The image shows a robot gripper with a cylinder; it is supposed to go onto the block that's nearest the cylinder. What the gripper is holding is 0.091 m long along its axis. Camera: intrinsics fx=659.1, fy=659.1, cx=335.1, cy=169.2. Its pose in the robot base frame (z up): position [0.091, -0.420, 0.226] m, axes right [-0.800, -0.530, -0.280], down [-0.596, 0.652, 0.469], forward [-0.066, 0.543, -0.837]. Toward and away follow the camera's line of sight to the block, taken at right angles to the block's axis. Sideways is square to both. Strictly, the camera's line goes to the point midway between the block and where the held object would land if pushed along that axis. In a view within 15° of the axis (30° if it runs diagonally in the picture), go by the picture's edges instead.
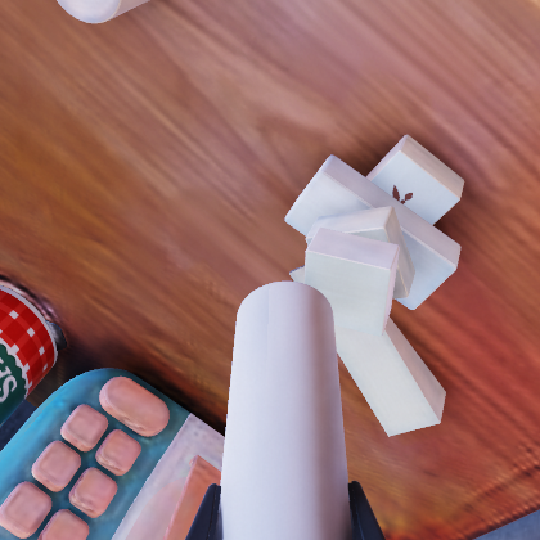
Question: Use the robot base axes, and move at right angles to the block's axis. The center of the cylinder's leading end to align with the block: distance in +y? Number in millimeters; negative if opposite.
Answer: -4.8
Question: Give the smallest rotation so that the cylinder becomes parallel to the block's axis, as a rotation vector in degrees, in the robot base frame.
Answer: [-11, 18, 0]
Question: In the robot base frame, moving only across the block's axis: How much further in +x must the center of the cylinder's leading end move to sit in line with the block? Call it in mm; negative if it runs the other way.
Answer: -13.4
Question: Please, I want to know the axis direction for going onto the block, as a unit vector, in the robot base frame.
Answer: [0.00, 0.00, -1.00]
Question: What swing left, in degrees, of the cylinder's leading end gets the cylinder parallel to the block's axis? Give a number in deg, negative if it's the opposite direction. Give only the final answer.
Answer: -20
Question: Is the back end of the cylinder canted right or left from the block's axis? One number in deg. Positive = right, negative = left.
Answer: 20
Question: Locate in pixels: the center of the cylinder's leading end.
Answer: (285, 317)
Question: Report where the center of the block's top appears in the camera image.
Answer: (344, 295)
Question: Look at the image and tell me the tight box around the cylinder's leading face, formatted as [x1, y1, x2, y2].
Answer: [237, 279, 333, 352]
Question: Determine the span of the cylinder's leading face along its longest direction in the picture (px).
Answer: 97 px
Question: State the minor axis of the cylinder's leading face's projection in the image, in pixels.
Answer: 73 px
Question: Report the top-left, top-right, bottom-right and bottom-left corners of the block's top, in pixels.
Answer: (305, 249), (391, 270), (382, 338), (301, 317)
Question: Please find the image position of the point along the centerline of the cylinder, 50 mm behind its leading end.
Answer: (288, 456)
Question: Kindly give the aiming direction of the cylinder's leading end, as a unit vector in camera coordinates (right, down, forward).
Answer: [-0.08, -0.49, 0.87]
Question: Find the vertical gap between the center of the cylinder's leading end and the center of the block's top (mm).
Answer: 19.5 mm
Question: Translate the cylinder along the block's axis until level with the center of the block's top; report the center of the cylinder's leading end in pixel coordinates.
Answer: (305, 279)
